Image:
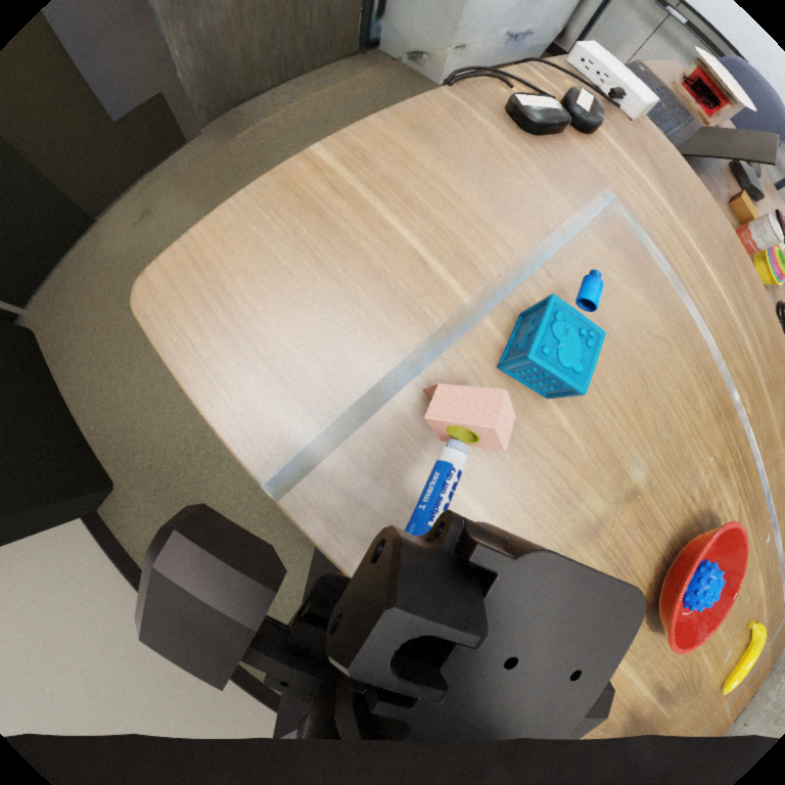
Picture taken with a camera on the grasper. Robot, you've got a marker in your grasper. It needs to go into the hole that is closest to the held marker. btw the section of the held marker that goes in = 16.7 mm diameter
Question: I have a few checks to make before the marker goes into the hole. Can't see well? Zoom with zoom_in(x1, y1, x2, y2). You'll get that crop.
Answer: zoom_in(370, 370, 530, 530)
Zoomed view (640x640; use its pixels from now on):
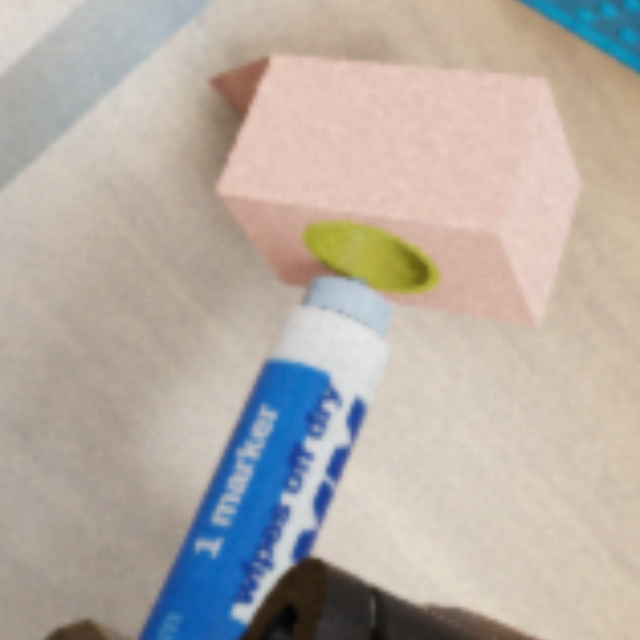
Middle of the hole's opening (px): (370, 258)
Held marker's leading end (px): (359, 278)
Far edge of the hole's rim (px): (362, 280)
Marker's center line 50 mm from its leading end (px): (228, 589)
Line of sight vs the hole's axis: 67°
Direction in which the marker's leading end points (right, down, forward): [0.42, -0.80, 0.43]
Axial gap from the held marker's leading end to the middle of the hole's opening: 2.8 mm
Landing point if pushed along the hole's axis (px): (365, 261)
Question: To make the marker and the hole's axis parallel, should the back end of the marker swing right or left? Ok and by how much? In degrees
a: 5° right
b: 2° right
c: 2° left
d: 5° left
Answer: b
